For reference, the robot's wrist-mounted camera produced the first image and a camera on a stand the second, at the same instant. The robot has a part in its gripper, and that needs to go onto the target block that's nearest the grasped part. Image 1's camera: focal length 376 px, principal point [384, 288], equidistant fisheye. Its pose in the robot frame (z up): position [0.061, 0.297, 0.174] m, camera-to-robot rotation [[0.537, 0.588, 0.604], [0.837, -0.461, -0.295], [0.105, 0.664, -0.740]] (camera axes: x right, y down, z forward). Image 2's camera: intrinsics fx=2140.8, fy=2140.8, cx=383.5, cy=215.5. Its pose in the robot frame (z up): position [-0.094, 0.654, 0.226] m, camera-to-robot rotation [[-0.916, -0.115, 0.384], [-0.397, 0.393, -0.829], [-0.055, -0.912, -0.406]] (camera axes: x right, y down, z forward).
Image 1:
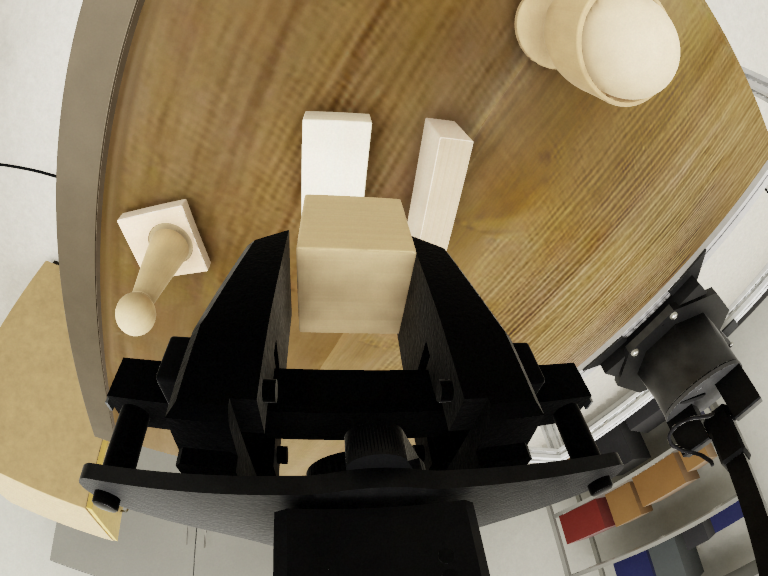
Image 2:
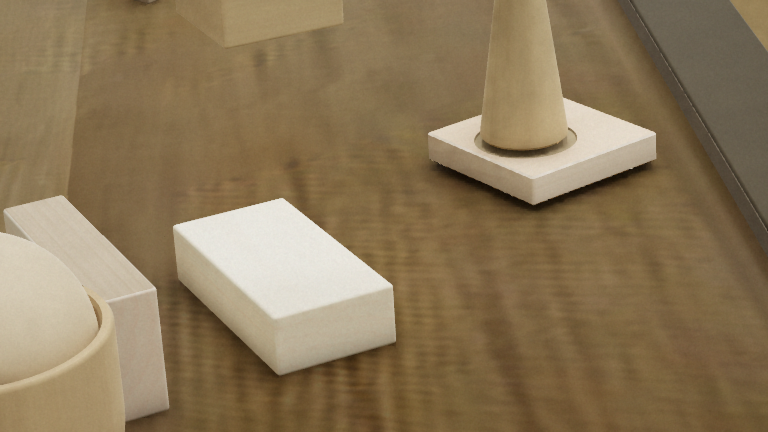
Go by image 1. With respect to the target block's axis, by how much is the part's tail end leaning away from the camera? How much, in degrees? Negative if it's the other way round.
-1.2
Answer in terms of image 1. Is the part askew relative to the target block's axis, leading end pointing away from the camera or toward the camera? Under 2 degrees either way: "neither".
neither
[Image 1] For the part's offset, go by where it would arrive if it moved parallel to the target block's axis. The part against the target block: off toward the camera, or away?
toward the camera
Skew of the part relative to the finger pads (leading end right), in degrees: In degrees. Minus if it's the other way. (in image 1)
-0.1
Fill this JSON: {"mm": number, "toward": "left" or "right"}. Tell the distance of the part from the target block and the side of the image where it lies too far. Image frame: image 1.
{"mm": 6, "toward": "right"}
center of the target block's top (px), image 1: [333, 182]
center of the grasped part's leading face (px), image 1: [349, 235]
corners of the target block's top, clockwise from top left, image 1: [302, 119], [372, 122], [360, 236], [301, 235]
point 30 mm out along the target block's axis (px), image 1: [333, 215]
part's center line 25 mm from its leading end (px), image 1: [352, 288]
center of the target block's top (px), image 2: [278, 253]
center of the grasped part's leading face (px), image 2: [259, 19]
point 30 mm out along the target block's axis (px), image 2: [268, 135]
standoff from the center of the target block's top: 62 mm
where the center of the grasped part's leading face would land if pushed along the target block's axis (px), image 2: [280, 276]
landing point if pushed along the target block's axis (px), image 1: [345, 159]
